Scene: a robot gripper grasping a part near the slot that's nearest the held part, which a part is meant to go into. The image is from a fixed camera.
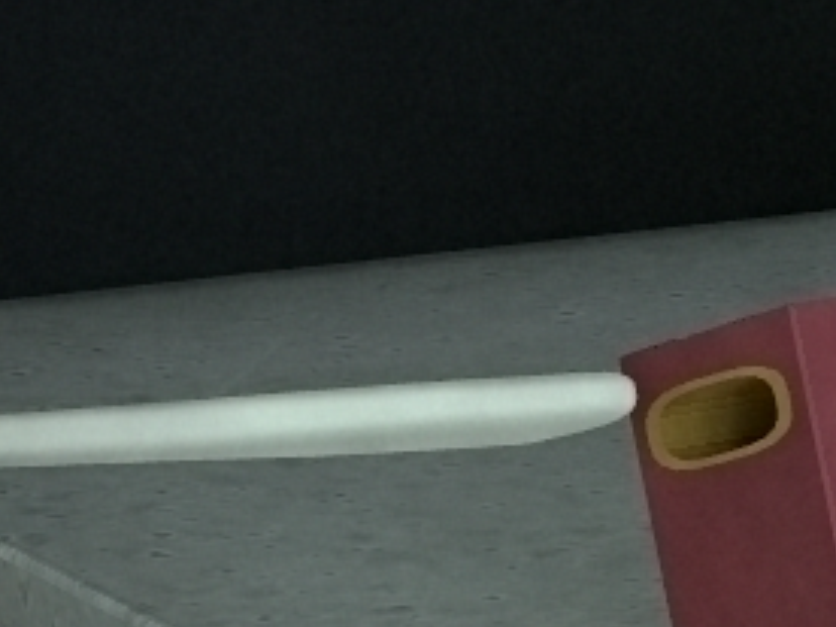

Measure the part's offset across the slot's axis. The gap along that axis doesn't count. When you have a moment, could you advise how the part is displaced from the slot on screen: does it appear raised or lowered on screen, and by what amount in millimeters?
Raised, 4 mm
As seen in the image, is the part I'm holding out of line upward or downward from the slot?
upward
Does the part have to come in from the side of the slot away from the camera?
No
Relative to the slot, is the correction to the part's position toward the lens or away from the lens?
Away from the lens
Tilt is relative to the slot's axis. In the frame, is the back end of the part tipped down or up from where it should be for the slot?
up
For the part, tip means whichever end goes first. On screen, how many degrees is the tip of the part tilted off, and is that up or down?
4°, down
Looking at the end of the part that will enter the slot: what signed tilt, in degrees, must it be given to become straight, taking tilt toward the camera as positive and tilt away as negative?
14°
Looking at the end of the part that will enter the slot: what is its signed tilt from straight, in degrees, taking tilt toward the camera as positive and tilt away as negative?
-14°
